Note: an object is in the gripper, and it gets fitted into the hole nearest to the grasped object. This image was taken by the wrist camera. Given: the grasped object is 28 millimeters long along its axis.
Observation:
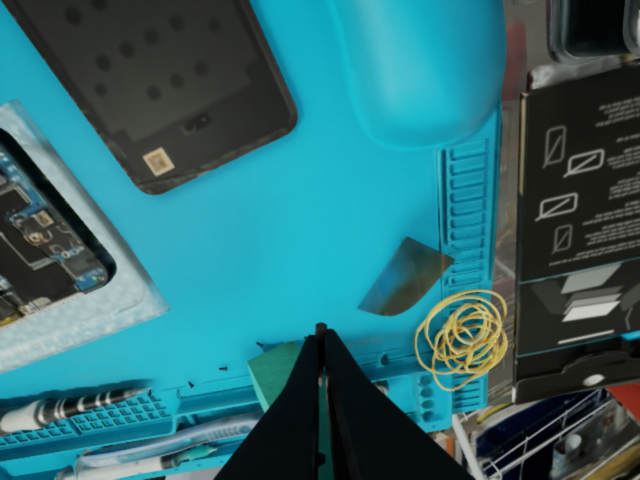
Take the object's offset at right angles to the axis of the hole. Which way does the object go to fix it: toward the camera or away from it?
Toward the camera, 5 mm.

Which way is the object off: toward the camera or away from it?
Away from the camera, 5 mm.

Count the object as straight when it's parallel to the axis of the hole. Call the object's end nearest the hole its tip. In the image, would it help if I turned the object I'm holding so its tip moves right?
Yes

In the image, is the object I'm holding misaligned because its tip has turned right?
No

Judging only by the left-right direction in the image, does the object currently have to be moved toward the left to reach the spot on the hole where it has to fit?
Yes

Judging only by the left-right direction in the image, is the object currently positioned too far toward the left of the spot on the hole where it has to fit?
No
